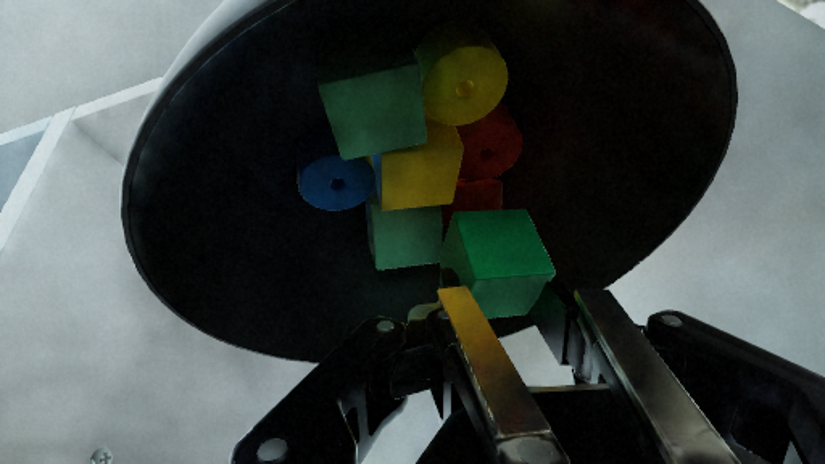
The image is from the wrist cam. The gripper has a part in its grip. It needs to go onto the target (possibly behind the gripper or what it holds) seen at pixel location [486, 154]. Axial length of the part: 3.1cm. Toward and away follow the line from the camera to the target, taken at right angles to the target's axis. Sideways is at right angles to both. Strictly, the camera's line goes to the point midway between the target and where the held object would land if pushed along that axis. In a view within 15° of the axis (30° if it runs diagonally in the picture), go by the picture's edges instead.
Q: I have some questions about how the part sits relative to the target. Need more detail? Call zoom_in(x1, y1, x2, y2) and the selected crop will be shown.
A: zoom_in(320, 50, 610, 340)
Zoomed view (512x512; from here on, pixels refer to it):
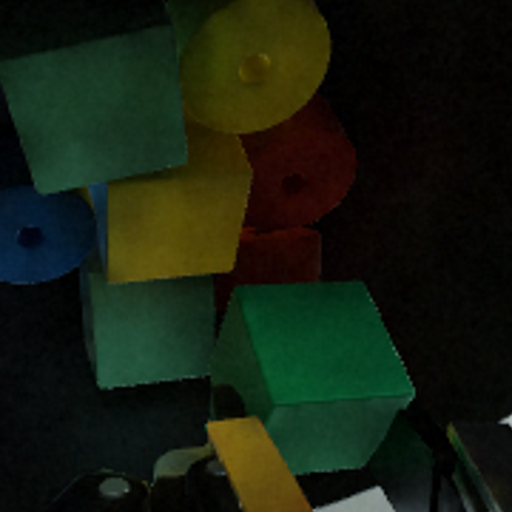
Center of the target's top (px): (293, 185)
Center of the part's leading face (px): (281, 325)
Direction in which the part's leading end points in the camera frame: [-0.18, -0.77, 0.61]
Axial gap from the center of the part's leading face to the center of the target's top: 26.9 mm
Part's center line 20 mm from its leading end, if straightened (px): (307, 395)
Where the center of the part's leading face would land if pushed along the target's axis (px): (251, 246)

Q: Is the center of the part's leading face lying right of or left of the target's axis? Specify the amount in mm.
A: 15.3 mm left

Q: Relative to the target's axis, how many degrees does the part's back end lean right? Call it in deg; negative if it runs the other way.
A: 0

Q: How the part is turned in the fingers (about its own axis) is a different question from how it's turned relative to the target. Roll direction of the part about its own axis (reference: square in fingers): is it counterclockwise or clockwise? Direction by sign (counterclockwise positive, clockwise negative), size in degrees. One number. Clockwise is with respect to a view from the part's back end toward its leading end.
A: -9

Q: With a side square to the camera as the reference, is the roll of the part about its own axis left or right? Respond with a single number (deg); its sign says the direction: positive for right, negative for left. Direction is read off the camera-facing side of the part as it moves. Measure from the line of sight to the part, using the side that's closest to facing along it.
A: +27

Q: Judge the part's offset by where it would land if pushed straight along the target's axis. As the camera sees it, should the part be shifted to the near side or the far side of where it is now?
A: the near side

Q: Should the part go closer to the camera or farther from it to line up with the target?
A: Closer
